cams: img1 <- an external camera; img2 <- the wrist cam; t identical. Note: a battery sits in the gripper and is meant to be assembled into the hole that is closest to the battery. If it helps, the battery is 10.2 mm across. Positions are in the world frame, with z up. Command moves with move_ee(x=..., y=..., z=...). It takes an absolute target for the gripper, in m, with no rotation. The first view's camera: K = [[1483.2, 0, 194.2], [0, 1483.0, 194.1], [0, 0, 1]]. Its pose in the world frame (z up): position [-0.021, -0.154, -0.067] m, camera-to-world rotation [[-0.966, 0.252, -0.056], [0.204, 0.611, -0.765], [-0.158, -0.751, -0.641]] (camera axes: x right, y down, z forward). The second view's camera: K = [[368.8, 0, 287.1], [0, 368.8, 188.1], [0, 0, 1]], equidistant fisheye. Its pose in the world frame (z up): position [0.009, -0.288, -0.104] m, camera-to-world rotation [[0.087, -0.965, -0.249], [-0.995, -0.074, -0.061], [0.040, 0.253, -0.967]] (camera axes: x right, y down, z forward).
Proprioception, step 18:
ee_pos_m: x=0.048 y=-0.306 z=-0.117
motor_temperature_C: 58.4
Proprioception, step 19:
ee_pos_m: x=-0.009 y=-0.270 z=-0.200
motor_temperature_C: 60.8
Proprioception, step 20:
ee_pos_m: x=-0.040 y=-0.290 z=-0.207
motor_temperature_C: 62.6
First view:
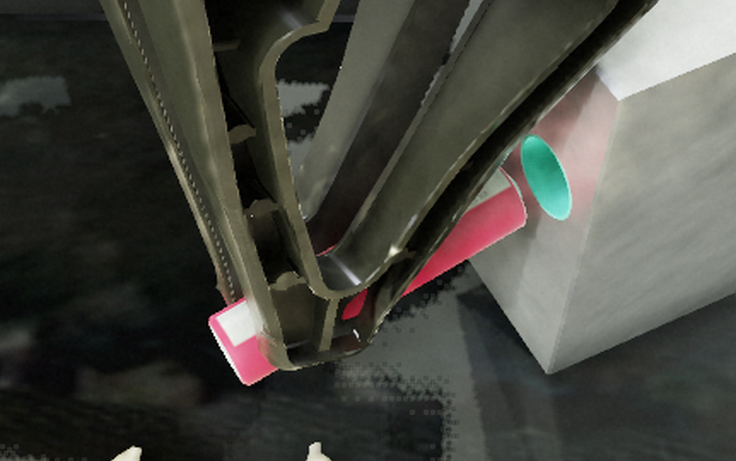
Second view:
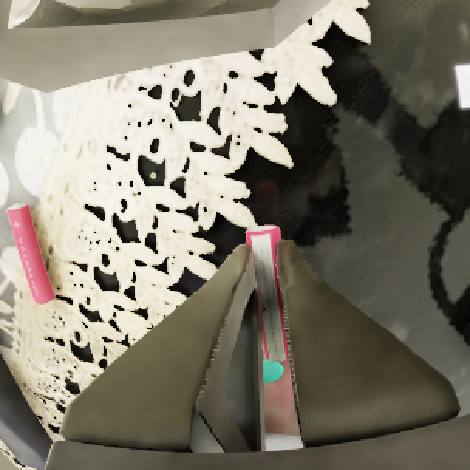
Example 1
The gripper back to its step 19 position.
move_ee(x=-0.009, y=-0.270, z=-0.200)

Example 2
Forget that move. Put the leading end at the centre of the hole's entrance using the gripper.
move_ee(x=-0.043, y=-0.286, z=-0.203)
